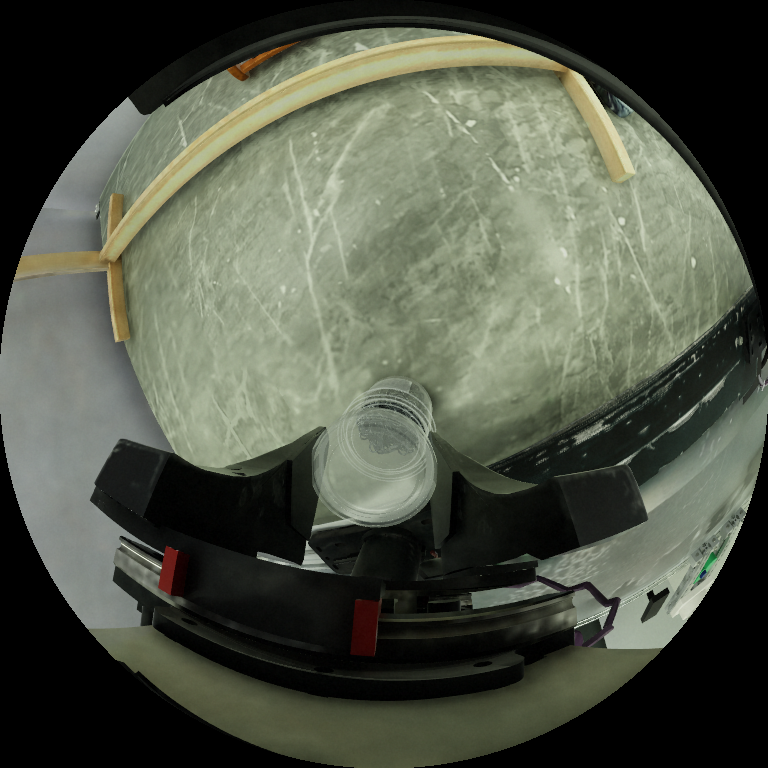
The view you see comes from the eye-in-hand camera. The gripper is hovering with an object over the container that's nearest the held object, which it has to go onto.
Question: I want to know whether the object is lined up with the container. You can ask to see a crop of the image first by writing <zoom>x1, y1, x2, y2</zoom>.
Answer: <zoom>270, 350, 480, 560</zoom>
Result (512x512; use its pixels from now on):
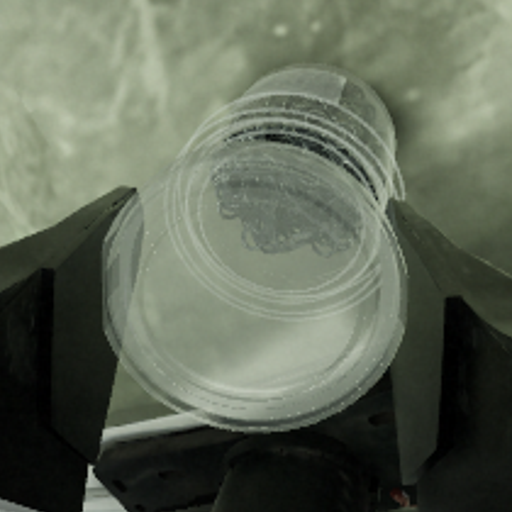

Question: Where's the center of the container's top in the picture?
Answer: (279, 224)

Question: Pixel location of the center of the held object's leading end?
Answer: (254, 282)

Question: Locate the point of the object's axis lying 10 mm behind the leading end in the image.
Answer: (250, 303)

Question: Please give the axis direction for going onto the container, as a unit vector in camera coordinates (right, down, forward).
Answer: [0.20, -0.29, 0.94]

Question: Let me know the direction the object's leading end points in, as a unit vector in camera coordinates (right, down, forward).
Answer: [0.04, -0.11, 0.99]

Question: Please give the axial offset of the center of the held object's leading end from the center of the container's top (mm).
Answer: 28.9 mm

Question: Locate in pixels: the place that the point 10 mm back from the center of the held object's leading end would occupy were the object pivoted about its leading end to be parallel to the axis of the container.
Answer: (242, 311)

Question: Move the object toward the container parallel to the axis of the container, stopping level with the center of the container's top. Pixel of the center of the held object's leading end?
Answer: (281, 215)

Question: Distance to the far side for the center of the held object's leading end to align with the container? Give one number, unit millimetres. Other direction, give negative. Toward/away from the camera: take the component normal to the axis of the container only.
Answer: 2.8

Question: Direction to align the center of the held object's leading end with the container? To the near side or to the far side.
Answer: Far side

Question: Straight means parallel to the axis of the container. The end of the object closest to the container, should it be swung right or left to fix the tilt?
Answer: It should be swung right.

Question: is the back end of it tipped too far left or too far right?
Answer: right

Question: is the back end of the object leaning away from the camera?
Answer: no

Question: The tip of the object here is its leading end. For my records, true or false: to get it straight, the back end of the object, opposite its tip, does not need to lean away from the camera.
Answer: False

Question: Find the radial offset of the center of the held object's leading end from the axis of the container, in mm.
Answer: 2.8 mm
